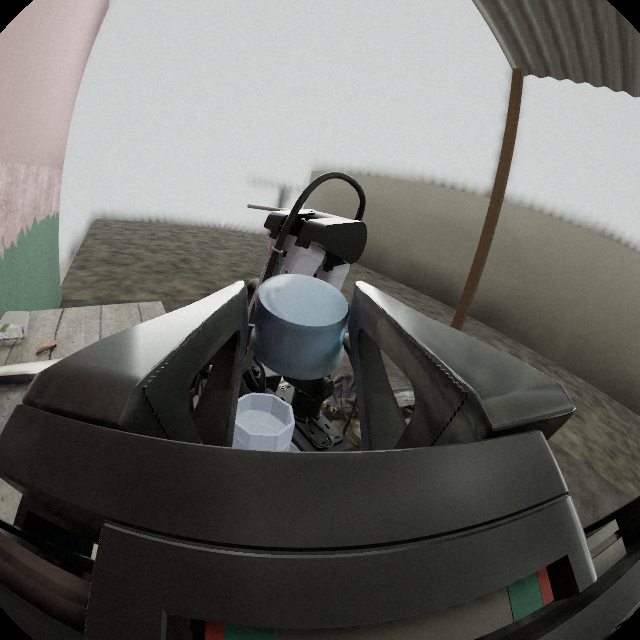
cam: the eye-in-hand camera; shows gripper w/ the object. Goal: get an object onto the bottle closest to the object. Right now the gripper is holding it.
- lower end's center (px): (297, 344)
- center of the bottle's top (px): (263, 412)
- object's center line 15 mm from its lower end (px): (304, 311)
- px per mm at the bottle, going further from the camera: 1.5
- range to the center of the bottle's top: 12.7 cm
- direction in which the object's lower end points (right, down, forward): [-0.20, 0.77, 0.60]
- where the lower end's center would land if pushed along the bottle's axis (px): (282, 416)
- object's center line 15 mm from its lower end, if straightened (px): (305, 306)

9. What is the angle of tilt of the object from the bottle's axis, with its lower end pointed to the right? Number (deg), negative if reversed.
0

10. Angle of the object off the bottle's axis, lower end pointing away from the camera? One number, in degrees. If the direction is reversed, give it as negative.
15

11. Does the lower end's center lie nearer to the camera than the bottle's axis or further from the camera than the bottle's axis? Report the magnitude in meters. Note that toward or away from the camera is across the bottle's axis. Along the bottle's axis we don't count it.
nearer, 0.0002 m
